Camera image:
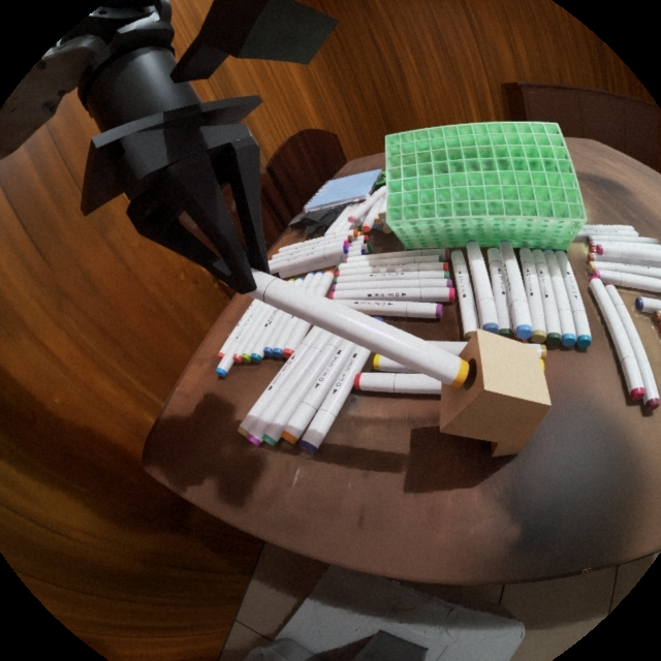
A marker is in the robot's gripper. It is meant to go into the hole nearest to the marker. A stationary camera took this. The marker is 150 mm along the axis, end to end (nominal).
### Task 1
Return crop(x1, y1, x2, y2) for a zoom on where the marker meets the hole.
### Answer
crop(360, 310, 520, 470)
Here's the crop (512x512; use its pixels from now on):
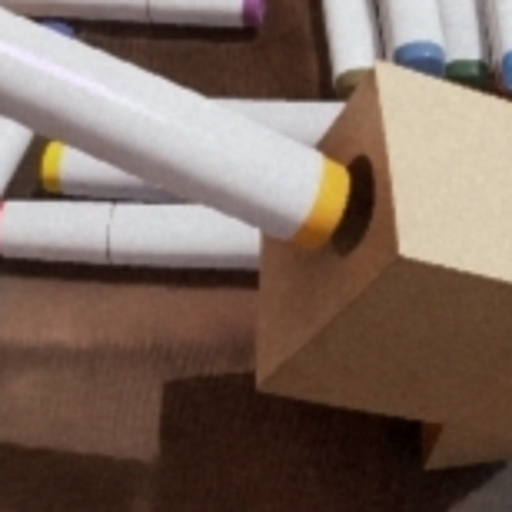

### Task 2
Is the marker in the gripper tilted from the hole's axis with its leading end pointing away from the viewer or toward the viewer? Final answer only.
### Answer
Toward

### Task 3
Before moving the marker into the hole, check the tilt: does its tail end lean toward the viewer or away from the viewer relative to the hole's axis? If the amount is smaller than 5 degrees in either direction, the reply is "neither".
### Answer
Away

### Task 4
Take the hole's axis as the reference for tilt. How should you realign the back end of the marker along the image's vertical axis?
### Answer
Tilt it down
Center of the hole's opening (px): (352, 205)
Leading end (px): (331, 209)
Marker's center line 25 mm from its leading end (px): (196, 148)
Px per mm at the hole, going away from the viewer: 2.6
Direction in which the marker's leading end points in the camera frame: [0.89, 0.40, -0.20]
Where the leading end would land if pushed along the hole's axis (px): (340, 212)
